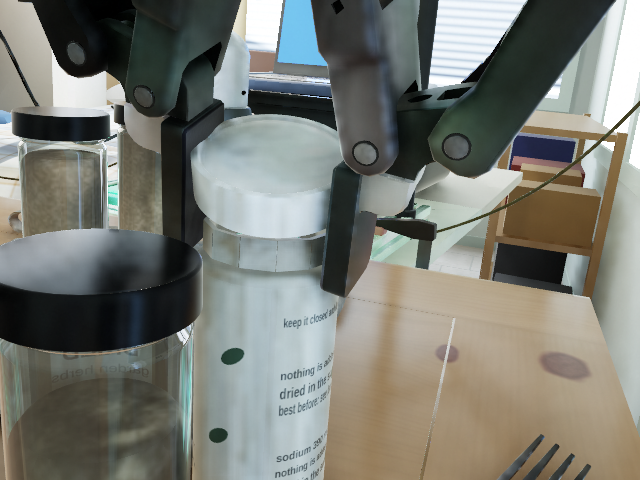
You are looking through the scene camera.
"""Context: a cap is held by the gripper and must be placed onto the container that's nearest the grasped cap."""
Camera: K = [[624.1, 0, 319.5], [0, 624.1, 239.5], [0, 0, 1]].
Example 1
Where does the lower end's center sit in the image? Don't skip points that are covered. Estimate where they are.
(274, 190)
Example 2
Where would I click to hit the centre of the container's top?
(271, 221)
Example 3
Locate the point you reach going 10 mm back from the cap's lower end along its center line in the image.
(275, 157)
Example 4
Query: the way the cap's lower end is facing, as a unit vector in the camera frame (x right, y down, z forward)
[-0.07, 0.79, 0.61]
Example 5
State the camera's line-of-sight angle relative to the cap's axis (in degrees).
57
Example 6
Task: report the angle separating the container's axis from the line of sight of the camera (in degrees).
75
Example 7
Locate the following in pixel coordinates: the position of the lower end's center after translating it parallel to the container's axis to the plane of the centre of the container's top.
(272, 226)
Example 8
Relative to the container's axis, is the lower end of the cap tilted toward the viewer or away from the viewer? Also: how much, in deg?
21 deg away
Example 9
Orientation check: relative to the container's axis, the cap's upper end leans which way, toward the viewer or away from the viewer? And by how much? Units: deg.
21 deg toward
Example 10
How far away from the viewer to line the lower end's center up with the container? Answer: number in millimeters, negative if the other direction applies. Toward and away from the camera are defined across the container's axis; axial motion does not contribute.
4.4
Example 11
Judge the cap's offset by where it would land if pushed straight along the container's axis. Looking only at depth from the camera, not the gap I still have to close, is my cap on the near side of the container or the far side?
It's on the near side.
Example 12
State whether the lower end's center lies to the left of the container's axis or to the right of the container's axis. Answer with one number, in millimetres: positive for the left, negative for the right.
-0.3
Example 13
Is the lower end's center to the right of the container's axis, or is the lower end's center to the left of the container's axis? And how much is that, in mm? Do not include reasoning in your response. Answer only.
0.3 mm right
